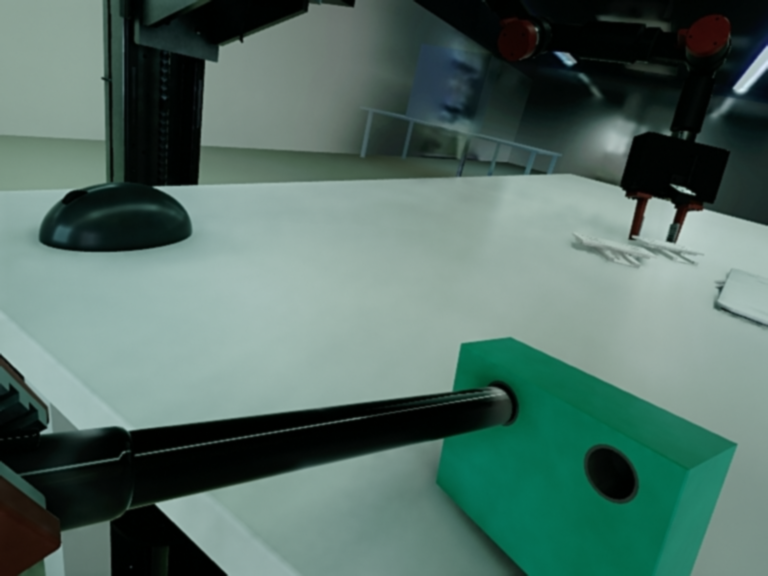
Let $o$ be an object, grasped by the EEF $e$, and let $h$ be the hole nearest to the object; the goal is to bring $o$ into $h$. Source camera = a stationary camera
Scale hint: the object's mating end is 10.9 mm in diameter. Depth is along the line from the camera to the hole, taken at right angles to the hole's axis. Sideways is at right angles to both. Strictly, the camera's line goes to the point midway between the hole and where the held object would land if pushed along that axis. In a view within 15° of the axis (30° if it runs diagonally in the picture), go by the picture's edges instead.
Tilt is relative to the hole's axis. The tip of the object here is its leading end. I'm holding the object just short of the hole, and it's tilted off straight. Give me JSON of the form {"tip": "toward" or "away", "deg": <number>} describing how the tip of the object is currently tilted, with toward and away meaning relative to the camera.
{"tip": "away", "deg": 10}

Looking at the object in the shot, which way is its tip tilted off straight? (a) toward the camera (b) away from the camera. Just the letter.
b

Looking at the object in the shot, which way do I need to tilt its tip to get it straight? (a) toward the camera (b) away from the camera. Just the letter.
a

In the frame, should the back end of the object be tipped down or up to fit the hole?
down

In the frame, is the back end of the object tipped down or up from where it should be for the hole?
up

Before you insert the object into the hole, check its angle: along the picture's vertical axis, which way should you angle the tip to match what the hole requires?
Up

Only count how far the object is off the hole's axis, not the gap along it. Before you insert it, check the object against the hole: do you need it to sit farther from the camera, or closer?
Farther

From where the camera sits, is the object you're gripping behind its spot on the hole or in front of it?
In front
